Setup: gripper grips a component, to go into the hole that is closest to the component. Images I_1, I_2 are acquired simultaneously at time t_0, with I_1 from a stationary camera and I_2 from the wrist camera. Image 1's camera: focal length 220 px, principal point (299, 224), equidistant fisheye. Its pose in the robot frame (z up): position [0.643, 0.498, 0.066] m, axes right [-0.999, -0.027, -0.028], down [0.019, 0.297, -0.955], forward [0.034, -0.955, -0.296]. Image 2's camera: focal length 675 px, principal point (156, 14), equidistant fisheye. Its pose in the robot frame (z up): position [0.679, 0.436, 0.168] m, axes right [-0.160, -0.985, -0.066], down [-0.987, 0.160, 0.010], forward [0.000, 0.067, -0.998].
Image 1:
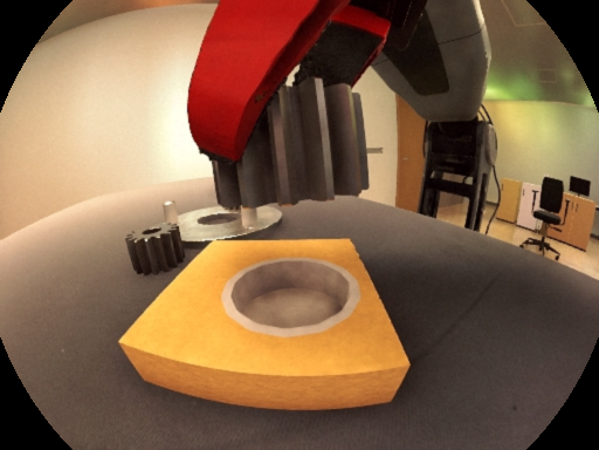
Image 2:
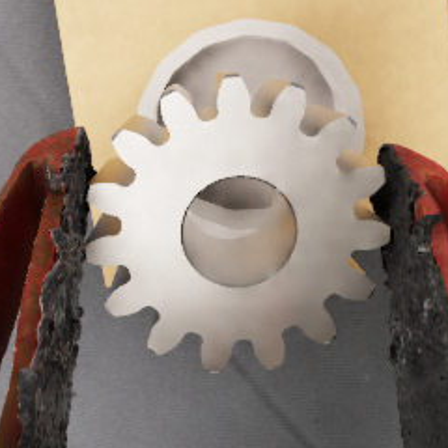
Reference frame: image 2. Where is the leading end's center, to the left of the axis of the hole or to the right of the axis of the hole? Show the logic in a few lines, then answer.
Leading end at (228, 196), hole at (251, 135)
Gap along the axis ≈ 35.7 mm
Pushed straight in, it lands at (222, 151)
Its miss has a component of 28.7 px to the left
Scale that way ≈ 4.52 px/mm
Offset = 28.7 / 4.52 = 6.3 mm
So: Left
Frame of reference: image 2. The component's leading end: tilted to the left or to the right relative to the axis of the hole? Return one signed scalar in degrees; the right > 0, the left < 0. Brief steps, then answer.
Leading end at (228, 196)
20 mm back along its center line: (236, 223)
If it were straight, that would be at (234, 234)
The difference has a component of 2.4 px to the right
At about 7.11 px/mm, that's 2.4 / 7.11 = 0.3 mm
Its tail end leans asin(0.3 / 20) = 1° that way, so its leading end points to the left
So: -1
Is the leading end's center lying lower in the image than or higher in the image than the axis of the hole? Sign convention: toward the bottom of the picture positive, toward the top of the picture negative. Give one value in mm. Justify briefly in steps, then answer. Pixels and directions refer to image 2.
Leading end at (228, 196), hole at (251, 135)
Gap along the axis ≈ 35.7 mm
Pushed straight in, it lands at (222, 151)
Its miss has a component of 16.6 px toward the bottom of the picture
Scale that way ≈ 4.42 px/mm
Offset = 16.6 / 4.42 = 3.8 mm
So: 3.8
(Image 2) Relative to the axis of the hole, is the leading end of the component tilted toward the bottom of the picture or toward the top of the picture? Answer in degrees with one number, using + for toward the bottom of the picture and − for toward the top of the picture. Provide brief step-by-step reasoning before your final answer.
Leading end at (228, 196)
20 mm back along its center line: (236, 223)
If it were straight, that would be at (234, 234)
The difference has a component of 10.7 px toward the top of the picture
At about 6.64 px/mm, that's 10.7 / 6.64 = 1.6 mm
Its tail end leans asin(1.6 / 20) = 5° that way, so its leading end points toward the bottom of the picture
So: 5
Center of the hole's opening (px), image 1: (290, 286)
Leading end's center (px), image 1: (293, 192)
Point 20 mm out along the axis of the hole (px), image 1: (287, 236)
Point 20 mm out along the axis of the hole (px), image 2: (259, 154)
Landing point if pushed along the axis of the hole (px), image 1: (297, 297)
